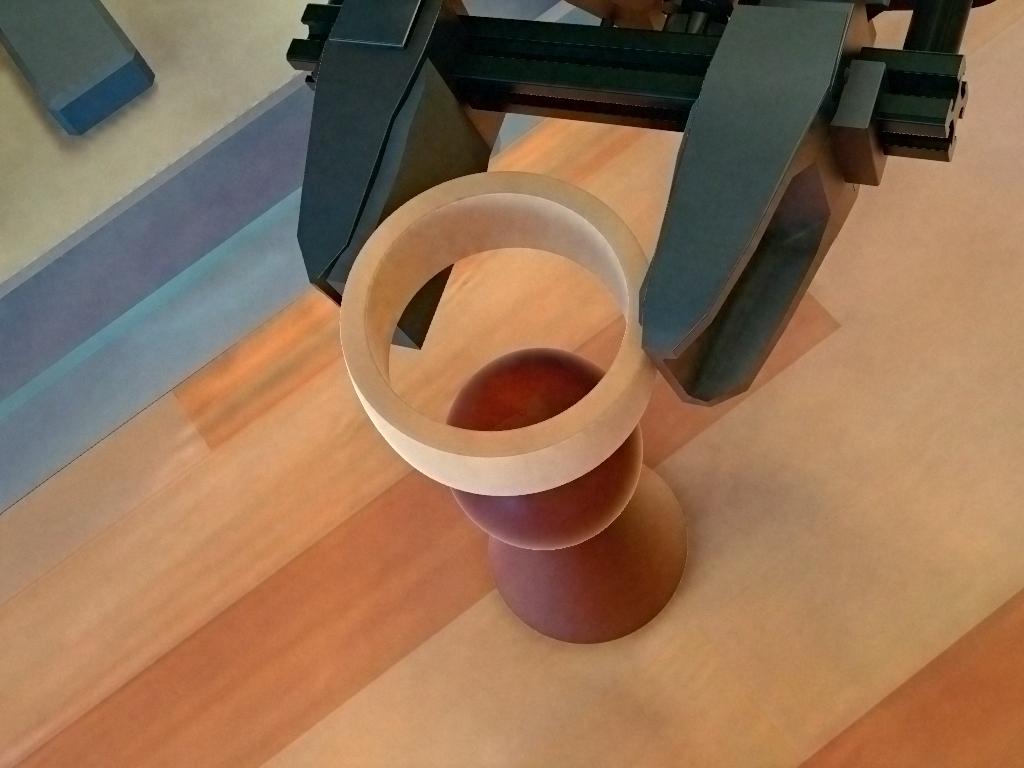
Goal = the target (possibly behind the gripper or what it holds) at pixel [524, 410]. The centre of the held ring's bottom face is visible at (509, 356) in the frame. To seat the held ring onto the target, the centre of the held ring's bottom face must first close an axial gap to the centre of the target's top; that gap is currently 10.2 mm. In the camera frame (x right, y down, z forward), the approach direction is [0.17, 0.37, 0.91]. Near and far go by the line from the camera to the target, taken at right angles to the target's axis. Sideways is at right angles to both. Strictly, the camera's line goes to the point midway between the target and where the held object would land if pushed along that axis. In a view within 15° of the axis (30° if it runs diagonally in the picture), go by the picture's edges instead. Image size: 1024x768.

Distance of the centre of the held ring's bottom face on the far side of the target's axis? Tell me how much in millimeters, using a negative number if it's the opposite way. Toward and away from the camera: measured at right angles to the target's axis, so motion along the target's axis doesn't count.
4

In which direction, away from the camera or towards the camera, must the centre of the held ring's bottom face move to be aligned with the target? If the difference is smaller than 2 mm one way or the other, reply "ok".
Towards

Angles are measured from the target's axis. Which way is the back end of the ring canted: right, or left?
It's canted right.

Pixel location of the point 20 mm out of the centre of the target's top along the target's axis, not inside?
(499, 356)

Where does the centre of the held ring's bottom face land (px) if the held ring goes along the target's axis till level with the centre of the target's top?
(521, 383)

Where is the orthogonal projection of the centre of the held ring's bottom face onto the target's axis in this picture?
(512, 384)
